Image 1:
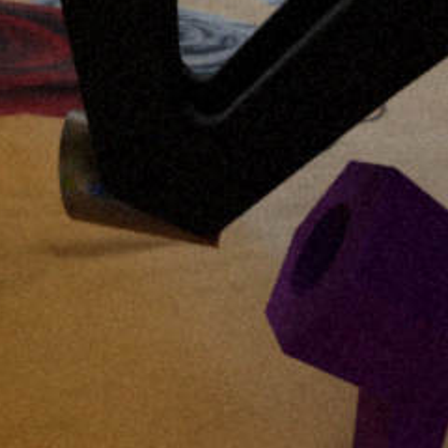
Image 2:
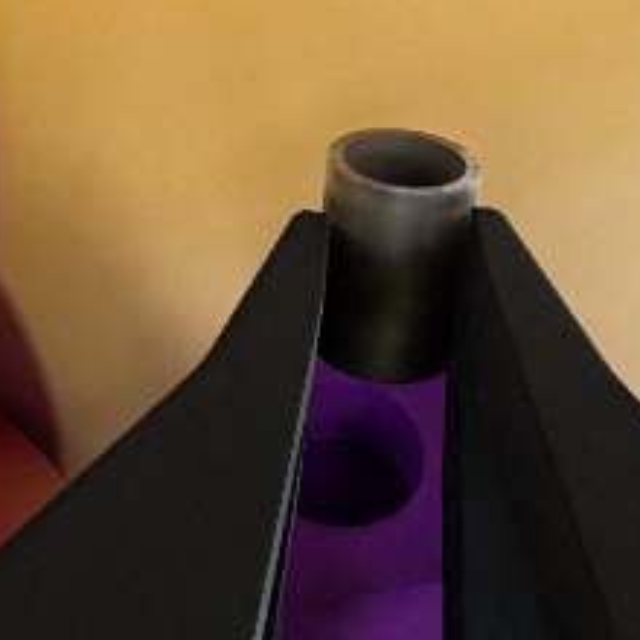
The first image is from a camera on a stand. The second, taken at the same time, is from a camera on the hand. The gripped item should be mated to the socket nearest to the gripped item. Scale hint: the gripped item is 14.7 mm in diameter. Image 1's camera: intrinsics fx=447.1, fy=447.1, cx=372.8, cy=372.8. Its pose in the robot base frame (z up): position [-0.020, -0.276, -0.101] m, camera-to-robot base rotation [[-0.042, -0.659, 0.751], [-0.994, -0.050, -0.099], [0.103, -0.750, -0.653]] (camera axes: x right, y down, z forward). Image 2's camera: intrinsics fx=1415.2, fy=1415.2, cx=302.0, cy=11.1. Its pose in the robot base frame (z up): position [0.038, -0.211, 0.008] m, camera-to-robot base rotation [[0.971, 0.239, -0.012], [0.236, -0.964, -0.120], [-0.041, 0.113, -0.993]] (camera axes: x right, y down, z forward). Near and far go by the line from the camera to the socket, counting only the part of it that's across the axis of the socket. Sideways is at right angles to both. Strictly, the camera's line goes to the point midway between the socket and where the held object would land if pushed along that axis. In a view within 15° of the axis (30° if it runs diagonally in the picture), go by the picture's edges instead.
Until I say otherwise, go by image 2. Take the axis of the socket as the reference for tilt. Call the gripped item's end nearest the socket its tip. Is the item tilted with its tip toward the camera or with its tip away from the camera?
It's tilted 20° with its tip toward the camera.
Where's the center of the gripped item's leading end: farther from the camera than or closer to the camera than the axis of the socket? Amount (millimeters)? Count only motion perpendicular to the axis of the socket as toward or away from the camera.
Farther, 2 mm
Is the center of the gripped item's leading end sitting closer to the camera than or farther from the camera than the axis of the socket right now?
Farther
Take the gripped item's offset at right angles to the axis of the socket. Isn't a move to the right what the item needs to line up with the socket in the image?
No
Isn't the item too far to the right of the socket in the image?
Yes
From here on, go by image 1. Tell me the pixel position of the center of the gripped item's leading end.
[223, 201]
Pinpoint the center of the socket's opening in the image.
[318, 249]
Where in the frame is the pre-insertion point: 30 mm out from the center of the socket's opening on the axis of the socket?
[131, 136]
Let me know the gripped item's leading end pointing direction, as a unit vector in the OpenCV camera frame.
[0.93, 0.11, 0.34]
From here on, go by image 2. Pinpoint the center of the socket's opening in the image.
[341, 451]
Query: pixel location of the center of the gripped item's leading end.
[383, 341]
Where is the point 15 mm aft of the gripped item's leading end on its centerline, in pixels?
[399, 206]
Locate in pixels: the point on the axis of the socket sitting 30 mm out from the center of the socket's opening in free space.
[366, 263]
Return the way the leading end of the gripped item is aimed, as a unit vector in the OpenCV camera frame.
[-0.08, 0.94, 0.32]
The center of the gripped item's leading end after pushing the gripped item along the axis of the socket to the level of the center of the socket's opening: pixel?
[369, 435]
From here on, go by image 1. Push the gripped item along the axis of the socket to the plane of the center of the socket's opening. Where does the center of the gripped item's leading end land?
[309, 252]
